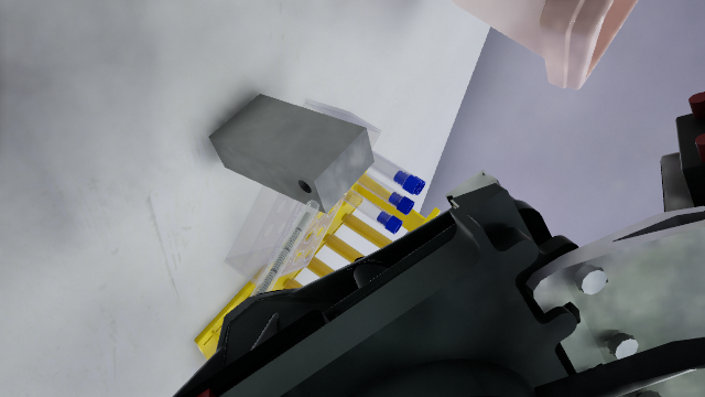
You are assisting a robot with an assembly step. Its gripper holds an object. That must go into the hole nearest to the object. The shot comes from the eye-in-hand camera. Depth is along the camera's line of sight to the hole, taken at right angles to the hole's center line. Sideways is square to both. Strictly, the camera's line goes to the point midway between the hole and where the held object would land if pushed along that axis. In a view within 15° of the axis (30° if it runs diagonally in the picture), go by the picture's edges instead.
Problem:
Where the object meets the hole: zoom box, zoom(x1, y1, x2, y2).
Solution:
zoom(240, 140, 360, 260)
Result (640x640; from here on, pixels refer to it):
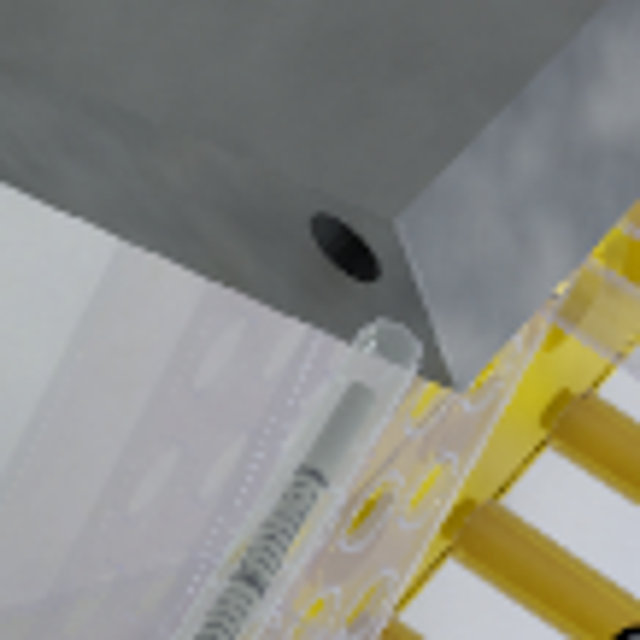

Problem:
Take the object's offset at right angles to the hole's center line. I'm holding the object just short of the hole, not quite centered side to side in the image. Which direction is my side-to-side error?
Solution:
Rightward.

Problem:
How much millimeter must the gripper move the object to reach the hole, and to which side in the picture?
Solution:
8.8 mm to the left

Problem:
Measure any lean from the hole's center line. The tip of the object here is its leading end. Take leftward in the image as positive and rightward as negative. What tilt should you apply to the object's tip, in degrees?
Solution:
-9°

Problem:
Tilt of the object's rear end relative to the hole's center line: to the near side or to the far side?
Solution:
near side

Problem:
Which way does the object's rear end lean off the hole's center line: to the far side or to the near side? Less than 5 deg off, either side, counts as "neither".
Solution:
near side

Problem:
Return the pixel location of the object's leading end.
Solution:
[396, 336]

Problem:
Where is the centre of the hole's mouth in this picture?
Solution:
[344, 248]

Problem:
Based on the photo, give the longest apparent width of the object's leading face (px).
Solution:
63 px

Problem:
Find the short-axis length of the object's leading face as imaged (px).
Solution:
42 px

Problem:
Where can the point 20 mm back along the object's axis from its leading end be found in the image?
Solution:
[306, 487]

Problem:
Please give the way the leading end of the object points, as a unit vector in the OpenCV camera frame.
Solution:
[0.33, -0.63, 0.71]

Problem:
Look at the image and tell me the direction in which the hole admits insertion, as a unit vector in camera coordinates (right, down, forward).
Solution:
[0.59, -0.66, 0.46]

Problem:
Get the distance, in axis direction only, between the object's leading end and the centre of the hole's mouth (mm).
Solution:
2.8 mm

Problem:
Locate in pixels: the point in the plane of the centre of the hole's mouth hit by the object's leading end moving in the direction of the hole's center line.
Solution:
[416, 315]

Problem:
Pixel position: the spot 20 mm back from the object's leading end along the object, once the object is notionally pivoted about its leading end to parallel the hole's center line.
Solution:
[250, 491]
